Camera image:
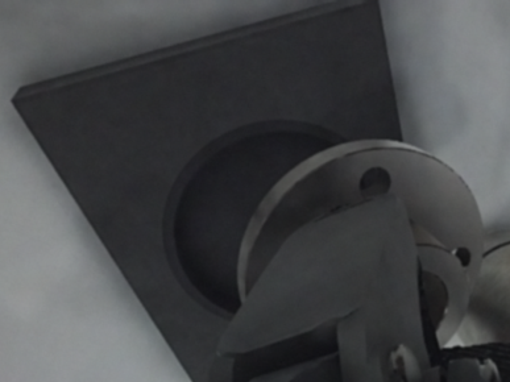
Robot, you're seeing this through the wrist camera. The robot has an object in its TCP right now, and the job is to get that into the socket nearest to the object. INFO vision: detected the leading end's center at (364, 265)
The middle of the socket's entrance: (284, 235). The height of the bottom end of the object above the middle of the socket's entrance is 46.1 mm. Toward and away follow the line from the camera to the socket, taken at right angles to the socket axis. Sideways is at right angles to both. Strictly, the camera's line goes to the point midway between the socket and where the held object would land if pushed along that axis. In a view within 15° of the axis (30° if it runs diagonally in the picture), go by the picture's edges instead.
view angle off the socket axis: 28°
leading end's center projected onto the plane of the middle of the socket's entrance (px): (311, 192)
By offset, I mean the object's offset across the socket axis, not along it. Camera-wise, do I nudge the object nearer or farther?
farther
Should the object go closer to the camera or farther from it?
Farther
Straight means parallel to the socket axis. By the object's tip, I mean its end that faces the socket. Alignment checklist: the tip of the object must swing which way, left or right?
right
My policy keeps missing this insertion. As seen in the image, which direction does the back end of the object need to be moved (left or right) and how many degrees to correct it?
Left, 3 degrees
